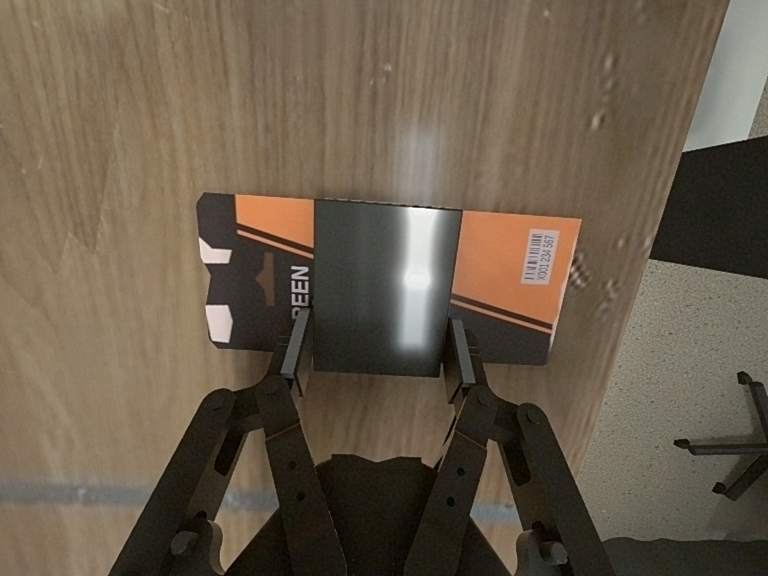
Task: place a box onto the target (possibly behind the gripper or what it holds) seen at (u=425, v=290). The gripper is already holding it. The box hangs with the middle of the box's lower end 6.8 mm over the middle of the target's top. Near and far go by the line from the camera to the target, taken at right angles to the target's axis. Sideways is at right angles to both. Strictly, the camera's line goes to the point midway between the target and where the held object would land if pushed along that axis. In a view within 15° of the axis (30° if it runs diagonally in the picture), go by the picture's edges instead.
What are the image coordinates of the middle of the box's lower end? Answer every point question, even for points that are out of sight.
(382, 286)

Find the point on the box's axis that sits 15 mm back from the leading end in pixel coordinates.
(382, 294)

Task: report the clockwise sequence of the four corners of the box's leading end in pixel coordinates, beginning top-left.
(321, 198), (453, 208), (433, 360), (319, 354)

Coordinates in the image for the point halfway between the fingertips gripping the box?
(380, 323)

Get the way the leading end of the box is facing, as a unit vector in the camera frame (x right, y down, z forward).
[-0.02, -0.28, 0.96]

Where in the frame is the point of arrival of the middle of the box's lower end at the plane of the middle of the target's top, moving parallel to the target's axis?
(381, 283)

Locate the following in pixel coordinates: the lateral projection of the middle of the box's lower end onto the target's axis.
(427, 293)

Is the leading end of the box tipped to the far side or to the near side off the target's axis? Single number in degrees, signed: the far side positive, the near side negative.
-1

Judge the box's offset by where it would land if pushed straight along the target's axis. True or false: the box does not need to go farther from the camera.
False

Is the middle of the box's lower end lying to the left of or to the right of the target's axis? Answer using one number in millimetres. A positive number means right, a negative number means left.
-22

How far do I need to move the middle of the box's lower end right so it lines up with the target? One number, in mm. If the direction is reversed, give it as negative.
22

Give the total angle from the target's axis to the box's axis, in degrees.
1°
